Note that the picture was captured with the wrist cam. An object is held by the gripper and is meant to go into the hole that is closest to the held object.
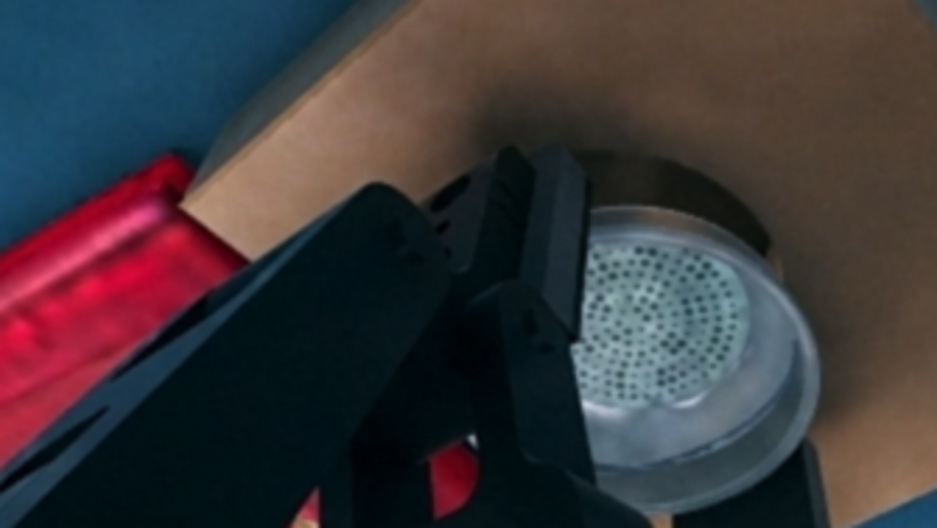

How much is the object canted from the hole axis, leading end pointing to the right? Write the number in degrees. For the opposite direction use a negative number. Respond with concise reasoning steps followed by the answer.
Leading end at (632, 319)
30 mm back along its center line: (627, 463)
If it were straight, that would be at (625, 476)
The difference has a component of 1.5 px to the right
At about 7.9 px/mm, that's 1.5 / 7.9 = 0.2 mm
Its tail end leans asin(0.2 / 30) = 0° that way
Answer: 0

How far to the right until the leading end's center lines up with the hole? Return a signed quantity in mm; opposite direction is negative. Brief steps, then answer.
Leading end at (632, 319), hole at (604, 296)
Gap along the axis ≈ 2.0 mm
Pushed straight in, it lands at (632, 310)
Its miss has a component of 28.8 px to the right
Scale that way ≈ 6.74 px/mm
Offset = 28.8 / 6.74 = 4.3 mm
Answer: -4.3

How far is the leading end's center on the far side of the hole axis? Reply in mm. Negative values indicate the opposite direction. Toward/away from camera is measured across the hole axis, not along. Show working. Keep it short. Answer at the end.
Leading end at (632, 319), hole at (604, 296)
Gap along the axis ≈ 2.0 mm
Pushed straight in, it lands at (632, 310)
Its miss has a component of 12.3 px further from the camera
Scale that way ≈ 5.08 px/mm
Offset = 12.3 / 5.08 = 2.4 mm
Answer: 2.4

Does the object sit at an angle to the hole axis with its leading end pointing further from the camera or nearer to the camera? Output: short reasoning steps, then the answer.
If it were straight, the object would be seen about 42° from end-on
It's seen about 37° from end-on
Its tail end leans 42 - 37 = 5° nearer to the camera, so its leading end points further from the camera
Answer: further

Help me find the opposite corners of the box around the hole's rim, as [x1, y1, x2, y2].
[429, 149, 782, 418]

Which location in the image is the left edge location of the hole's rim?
(429, 286)

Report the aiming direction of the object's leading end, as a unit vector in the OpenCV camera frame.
[0.07, -0.55, 0.83]
